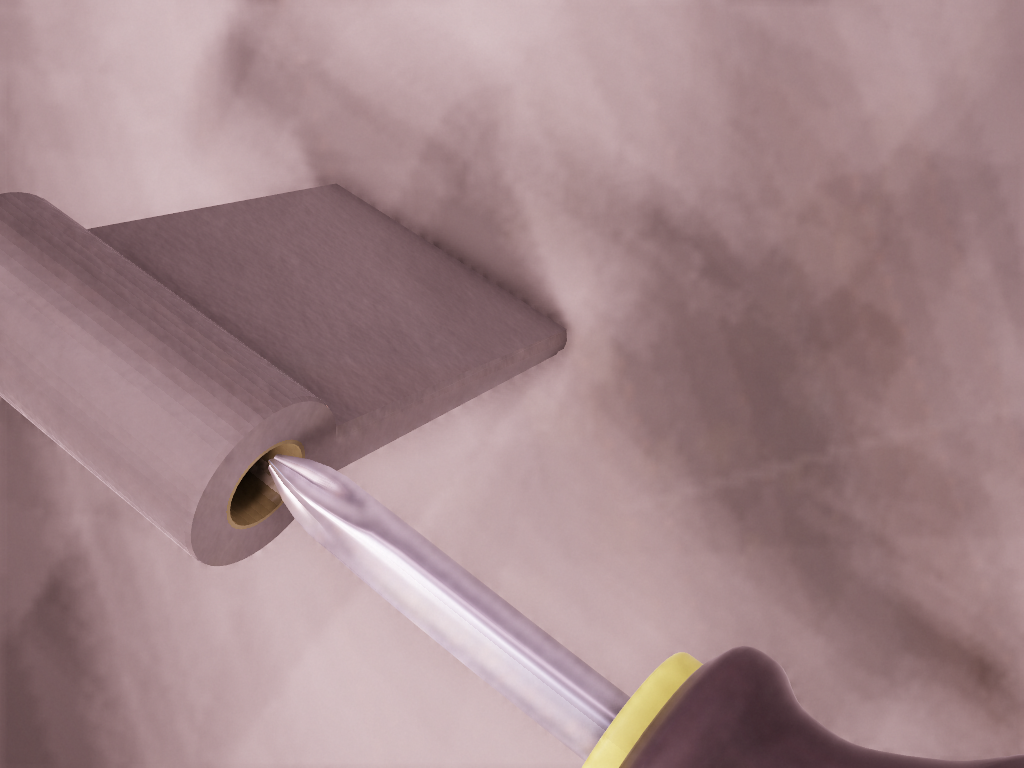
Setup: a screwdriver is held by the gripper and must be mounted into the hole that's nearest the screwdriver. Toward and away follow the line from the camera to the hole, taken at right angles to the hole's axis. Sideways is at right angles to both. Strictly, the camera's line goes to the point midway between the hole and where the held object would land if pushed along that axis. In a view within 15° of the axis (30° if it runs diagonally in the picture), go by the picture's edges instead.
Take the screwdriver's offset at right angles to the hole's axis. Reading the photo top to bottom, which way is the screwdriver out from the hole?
Toward the top

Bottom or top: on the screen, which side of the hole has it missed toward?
top

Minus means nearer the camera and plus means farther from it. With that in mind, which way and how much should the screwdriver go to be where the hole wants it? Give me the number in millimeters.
+2.2 mm

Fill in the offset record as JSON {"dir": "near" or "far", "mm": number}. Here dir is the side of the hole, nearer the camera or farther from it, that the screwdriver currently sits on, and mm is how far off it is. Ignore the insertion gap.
{"dir": "near", "mm": 2.2}

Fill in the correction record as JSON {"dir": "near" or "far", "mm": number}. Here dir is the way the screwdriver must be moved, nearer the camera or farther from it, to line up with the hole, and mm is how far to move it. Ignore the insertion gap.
{"dir": "far", "mm": 2.2}
